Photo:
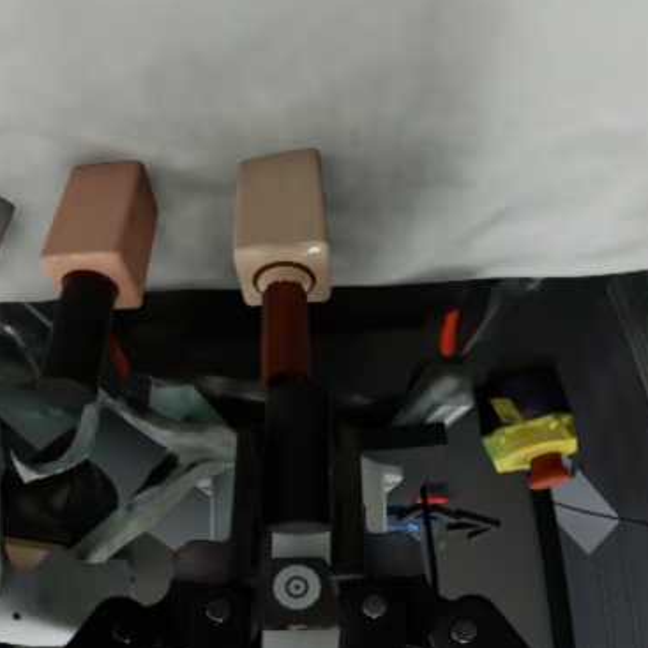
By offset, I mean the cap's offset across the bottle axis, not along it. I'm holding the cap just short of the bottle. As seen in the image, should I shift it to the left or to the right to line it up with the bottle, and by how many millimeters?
To the left, 3.1 mm
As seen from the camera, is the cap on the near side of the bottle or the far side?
far
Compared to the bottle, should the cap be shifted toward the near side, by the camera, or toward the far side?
Toward the near side, 3.2 mm.
